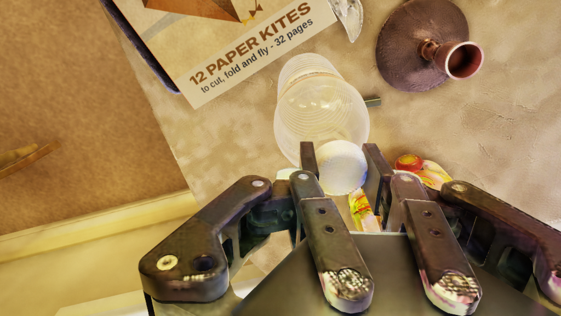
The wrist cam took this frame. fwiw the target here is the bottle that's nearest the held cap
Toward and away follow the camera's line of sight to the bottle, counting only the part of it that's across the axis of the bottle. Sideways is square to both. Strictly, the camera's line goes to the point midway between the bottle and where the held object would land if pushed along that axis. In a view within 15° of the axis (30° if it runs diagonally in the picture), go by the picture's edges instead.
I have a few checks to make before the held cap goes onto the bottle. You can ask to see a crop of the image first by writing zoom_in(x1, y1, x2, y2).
zoom_in(290, 90, 390, 190)
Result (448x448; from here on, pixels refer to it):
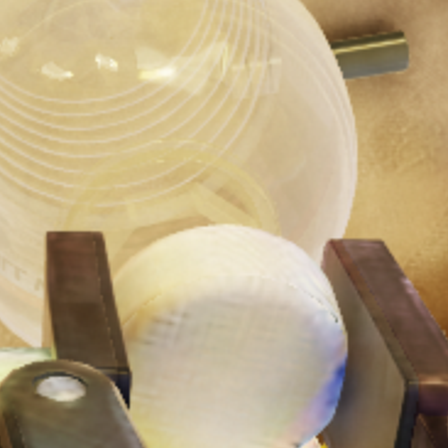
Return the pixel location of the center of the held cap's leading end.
(212, 329)
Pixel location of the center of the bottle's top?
(180, 292)
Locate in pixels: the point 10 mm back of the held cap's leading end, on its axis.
(224, 380)
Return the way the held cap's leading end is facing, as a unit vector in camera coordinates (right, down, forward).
[0.01, -0.56, 0.83]
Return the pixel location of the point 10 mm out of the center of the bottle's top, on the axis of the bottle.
(191, 328)
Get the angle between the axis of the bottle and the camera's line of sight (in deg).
27
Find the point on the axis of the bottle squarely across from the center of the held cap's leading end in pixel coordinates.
(189, 322)
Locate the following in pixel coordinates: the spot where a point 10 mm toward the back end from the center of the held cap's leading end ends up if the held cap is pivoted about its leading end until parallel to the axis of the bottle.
(226, 369)
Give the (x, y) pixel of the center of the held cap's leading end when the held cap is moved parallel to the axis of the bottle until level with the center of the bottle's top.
(202, 299)
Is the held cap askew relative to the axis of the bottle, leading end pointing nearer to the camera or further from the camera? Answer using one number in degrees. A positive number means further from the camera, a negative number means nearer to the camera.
-7
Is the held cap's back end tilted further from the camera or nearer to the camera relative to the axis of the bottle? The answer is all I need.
Further
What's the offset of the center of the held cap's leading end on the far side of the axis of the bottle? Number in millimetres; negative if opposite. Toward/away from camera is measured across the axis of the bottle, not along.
2
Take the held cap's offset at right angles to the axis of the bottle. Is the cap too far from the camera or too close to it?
Too far from the camera, by 2 mm.
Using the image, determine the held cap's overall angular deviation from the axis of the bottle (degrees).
8
